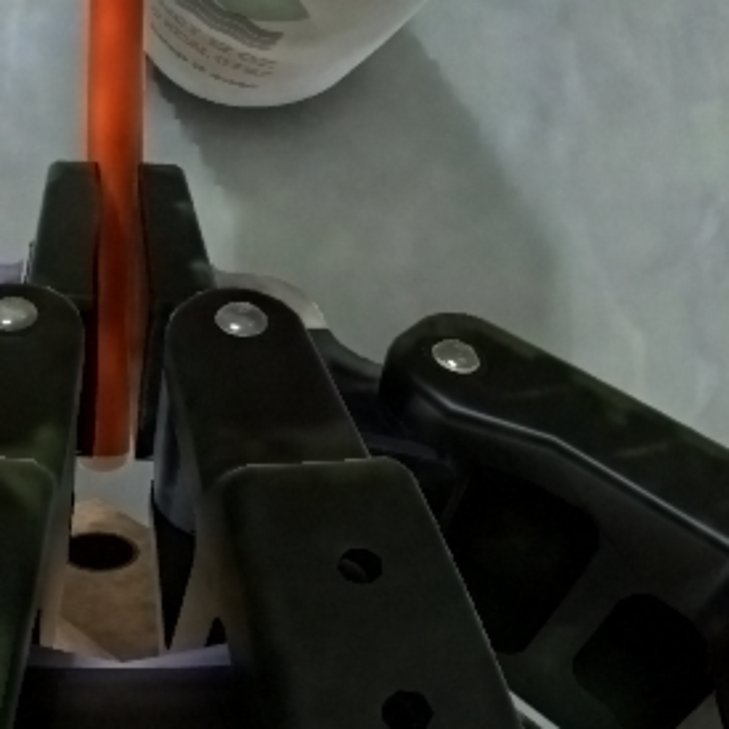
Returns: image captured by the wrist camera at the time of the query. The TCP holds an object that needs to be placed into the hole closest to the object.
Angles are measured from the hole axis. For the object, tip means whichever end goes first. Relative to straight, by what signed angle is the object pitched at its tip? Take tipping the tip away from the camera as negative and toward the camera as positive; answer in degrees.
+4.0°

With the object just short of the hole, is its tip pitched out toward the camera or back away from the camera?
Out toward the camera

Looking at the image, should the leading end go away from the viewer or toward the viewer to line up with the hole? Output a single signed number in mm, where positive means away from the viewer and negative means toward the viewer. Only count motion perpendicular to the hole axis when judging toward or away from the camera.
2
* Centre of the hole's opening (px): [98, 550]
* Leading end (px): [101, 463]
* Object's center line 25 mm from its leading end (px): [109, 300]
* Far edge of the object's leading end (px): [102, 455]
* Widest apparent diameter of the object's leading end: 54 px
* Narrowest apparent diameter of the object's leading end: 18 px
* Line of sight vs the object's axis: 70.0 degrees
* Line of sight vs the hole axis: 59.4 degrees
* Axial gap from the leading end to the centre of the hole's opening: 17 mm
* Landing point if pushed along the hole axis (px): [96, 558]
